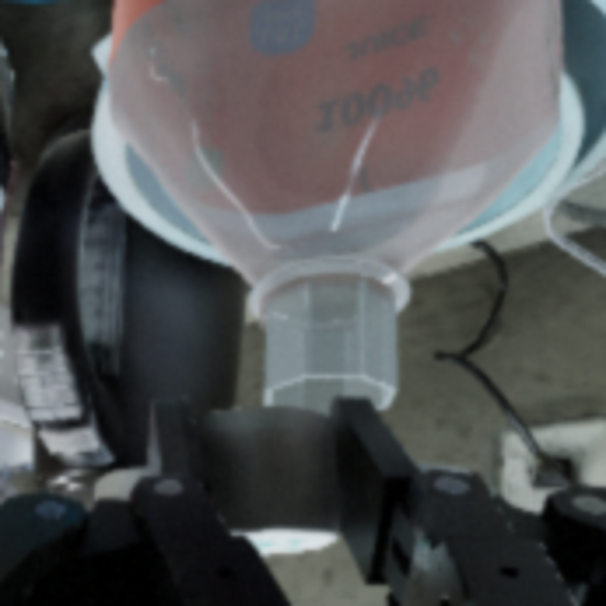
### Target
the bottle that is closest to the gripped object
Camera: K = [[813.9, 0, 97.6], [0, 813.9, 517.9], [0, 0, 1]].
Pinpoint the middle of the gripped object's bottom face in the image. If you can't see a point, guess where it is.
(253, 430)
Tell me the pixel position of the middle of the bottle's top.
(327, 398)
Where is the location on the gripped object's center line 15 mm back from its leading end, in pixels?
(256, 502)
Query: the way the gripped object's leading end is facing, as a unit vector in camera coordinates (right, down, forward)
[0.00, -0.98, 0.20]
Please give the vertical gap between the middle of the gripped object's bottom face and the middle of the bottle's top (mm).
7
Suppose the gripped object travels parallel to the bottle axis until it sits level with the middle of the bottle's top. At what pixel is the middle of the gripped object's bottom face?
(254, 398)
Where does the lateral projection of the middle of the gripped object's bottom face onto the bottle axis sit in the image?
(327, 431)
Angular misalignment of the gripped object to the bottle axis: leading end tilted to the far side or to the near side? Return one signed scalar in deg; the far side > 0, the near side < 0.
-1
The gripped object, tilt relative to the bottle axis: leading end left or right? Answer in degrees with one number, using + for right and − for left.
-4
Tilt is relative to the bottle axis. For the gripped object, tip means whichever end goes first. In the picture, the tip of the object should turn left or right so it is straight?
right
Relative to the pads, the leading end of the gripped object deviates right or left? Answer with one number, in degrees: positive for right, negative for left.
1
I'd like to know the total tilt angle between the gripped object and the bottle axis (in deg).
4
